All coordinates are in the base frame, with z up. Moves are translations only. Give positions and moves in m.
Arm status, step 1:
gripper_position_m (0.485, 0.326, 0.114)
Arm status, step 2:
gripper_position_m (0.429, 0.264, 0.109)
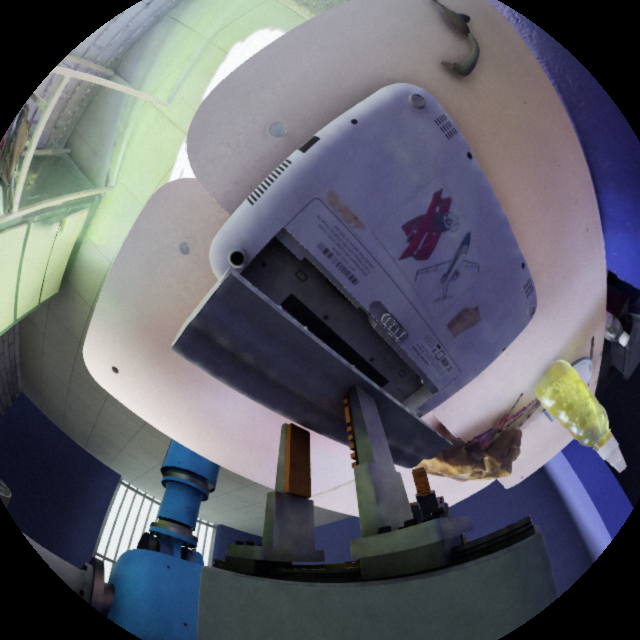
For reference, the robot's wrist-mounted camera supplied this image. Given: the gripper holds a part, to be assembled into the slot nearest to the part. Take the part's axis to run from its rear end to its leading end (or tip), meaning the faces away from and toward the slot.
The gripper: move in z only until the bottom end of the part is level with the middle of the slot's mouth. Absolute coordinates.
(0.429, 0.264, 0.058)
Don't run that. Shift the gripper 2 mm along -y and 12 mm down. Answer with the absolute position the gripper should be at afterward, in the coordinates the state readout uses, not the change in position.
(0.429, 0.262, 0.097)
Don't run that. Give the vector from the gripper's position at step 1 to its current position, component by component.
(-0.056, -0.062, -0.005)
